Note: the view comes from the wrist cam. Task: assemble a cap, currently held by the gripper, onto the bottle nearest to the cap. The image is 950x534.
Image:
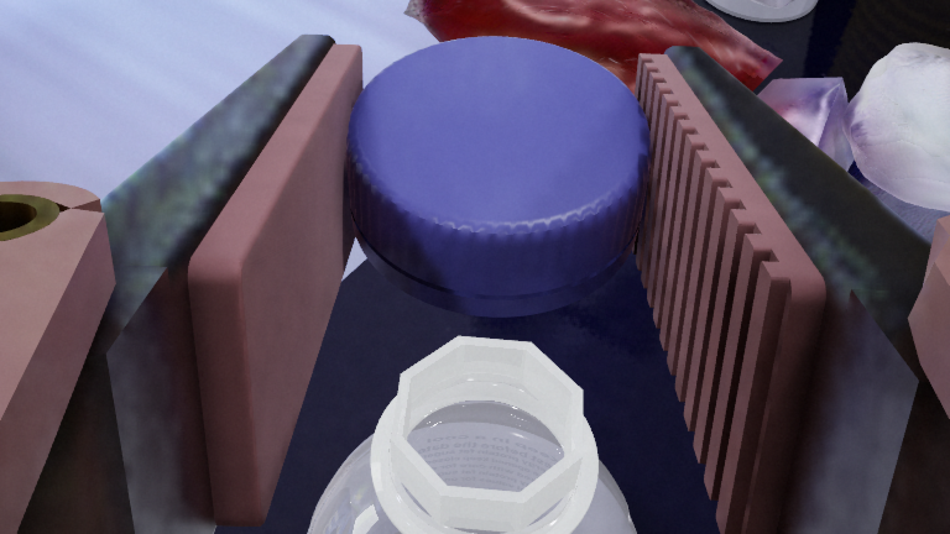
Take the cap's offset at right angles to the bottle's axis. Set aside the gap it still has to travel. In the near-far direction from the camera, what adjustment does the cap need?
Move it nearer the camera.
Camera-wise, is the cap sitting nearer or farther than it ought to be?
farther
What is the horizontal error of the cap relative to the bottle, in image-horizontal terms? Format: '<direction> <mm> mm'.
left 1.7 mm
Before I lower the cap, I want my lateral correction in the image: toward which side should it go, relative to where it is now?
The right.
